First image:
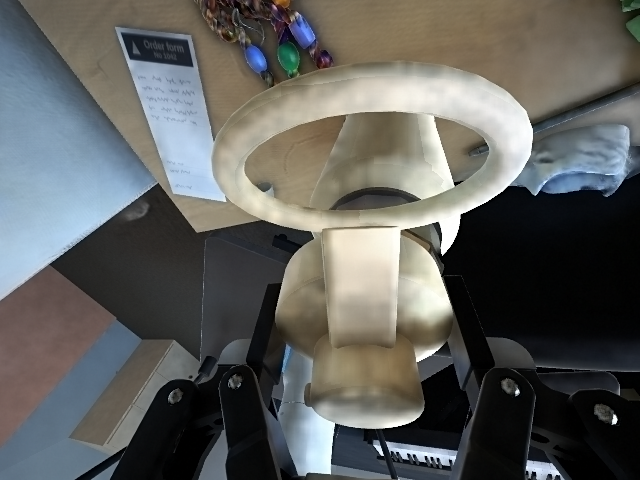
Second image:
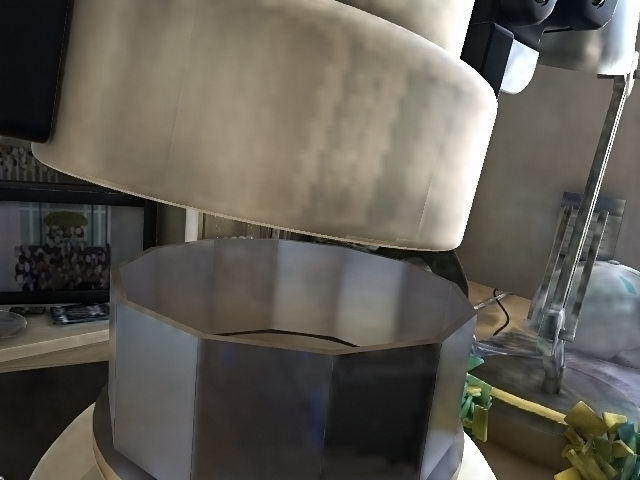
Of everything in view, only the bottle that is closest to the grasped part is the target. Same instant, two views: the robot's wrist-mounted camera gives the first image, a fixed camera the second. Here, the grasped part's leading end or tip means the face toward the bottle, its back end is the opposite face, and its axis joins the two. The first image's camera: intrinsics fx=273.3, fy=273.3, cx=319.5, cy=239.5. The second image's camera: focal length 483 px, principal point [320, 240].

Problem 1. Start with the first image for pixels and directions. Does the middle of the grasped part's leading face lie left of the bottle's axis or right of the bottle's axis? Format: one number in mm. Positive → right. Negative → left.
-7
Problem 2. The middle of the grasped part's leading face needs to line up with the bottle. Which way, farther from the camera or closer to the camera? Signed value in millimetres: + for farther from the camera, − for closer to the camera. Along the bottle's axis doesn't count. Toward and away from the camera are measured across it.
3
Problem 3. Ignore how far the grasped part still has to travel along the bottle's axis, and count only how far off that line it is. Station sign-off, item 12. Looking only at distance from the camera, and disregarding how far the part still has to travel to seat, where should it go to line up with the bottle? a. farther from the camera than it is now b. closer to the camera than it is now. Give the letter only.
a
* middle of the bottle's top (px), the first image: [375, 272]
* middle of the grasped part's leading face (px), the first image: [359, 286]
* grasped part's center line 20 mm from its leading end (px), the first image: [360, 323]
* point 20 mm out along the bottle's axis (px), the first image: [372, 304]
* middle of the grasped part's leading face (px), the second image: [259, 198]
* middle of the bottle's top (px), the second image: [296, 276]
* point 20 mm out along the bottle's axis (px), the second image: [306, 166]
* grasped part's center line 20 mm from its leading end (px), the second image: [283, 84]
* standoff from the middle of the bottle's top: 14 mm
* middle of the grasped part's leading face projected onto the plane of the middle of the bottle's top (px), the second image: [253, 272]
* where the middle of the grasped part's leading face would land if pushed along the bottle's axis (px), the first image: [361, 265]
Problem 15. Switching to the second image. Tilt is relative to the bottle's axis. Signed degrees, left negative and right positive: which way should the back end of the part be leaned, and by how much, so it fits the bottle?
-7°
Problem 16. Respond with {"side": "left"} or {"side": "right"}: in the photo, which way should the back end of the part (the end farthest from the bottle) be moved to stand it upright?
{"side": "left"}
